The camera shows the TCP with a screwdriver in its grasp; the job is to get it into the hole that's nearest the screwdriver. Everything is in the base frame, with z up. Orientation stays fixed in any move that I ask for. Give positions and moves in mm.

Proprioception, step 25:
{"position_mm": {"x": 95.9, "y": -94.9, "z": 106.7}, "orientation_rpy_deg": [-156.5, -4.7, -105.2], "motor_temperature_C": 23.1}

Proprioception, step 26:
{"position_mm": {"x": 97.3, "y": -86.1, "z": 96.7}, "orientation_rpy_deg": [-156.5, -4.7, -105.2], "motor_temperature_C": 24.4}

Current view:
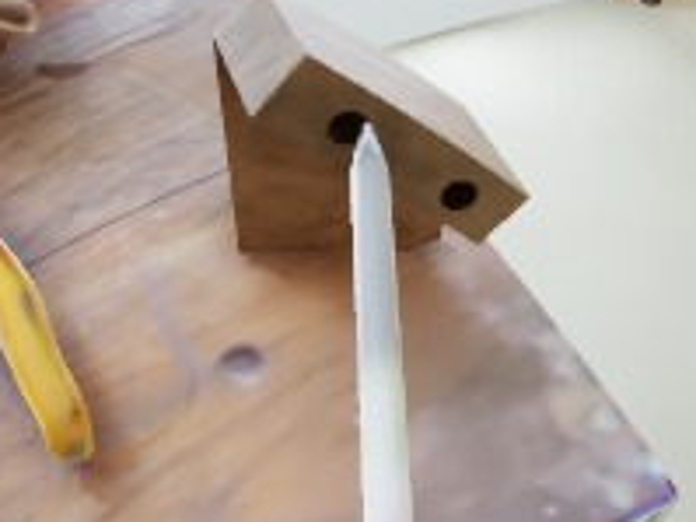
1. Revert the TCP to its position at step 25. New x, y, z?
{"x": 95.9, "y": -94.9, "z": 106.7}
